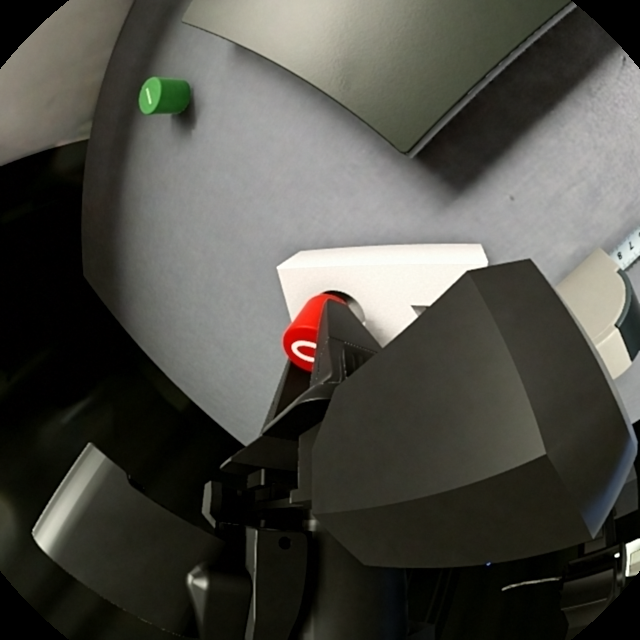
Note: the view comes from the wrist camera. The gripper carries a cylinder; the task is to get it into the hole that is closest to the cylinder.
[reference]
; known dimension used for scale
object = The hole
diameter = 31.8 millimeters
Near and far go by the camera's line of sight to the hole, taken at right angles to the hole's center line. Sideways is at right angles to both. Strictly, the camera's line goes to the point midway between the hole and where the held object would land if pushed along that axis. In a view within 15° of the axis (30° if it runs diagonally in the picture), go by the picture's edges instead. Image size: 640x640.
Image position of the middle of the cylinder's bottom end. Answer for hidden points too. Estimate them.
(329, 316)
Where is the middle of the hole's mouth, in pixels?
(337, 316)
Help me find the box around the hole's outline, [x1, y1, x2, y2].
[311, 290, 365, 340]
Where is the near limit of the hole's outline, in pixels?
(352, 296)
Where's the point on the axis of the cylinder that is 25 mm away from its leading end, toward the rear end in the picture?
(312, 347)
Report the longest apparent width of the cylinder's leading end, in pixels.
54 px
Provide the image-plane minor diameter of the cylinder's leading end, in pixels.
41 px
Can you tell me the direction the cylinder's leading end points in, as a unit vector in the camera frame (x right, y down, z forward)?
[0.33, -0.57, 0.75]
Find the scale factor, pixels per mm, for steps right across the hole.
1.8
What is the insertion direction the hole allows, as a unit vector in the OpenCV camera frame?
[0.40, -0.50, 0.76]
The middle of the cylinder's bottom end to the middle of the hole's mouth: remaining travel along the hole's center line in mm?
6.8 mm
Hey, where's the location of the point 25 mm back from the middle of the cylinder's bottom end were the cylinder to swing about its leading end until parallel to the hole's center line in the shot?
(308, 343)
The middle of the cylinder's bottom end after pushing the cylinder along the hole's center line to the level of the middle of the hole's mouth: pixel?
(333, 310)
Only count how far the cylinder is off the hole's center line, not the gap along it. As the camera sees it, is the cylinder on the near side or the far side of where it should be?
the near side
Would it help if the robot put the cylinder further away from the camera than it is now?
Yes
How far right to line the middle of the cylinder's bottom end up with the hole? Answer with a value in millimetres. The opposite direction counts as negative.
+3.5
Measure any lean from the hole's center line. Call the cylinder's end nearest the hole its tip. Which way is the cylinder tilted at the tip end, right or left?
Left
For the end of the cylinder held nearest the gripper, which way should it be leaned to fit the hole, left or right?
left
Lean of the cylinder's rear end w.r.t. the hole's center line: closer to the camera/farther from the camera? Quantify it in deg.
Farther, 0.8 degrees
